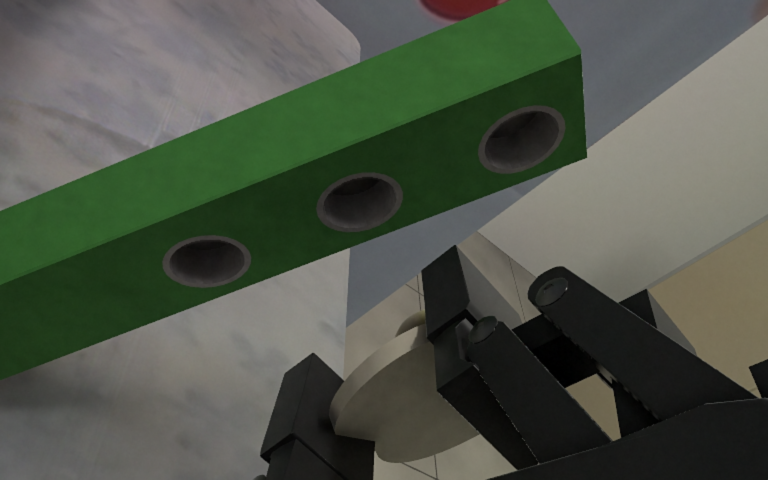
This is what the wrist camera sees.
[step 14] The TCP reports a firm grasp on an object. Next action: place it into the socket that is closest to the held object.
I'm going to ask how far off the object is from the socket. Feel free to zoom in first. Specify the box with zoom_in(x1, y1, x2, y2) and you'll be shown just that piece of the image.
zoom_in(230, 120, 480, 370)
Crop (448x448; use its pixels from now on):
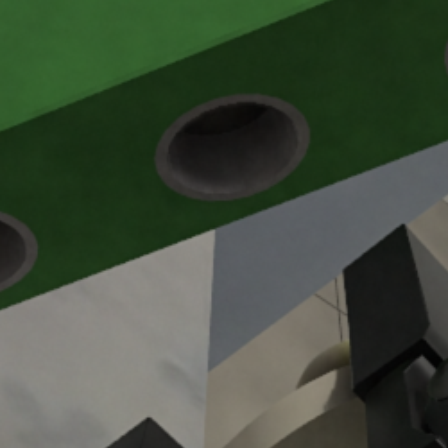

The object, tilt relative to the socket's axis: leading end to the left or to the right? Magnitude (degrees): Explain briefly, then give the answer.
Leading end at (340, 358)
10 mm back along its center line: (380, 439)
If it were straight, that would be at (366, 444)
The difference has a component of 14.6 px to the right
At about 10.17 px/mm, that's 14.6 / 10.17 = 1.4 mm
Its tail end leans asin(1.4 / 10) = 8° that way, so its leading end points to the left
Answer: 8° left

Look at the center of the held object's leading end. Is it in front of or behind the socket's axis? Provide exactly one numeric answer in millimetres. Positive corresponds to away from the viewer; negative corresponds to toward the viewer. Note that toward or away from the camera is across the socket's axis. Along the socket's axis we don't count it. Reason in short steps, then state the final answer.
Leading end at (340, 358), socket at (233, 150)
Gap along the axis ≈ 25.3 mm
Pushed straight in, it lands at (285, 175)
Its miss has a component of 38.2 px away from the viewer
Scale that way ≈ 5.54 px/mm
Offset = 38.2 / 5.54 = 6.9 mm
Answer: +6.9
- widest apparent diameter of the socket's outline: 135 px
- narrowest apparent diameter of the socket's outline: 87 px
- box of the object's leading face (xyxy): [292, 325, 387, 389]
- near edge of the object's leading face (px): (334, 333)
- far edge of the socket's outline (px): (245, 190)
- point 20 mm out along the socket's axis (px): (272, 295)
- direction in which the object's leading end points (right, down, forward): [-0.36, -0.72, 0.59]
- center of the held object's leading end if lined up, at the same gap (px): (284, 339)
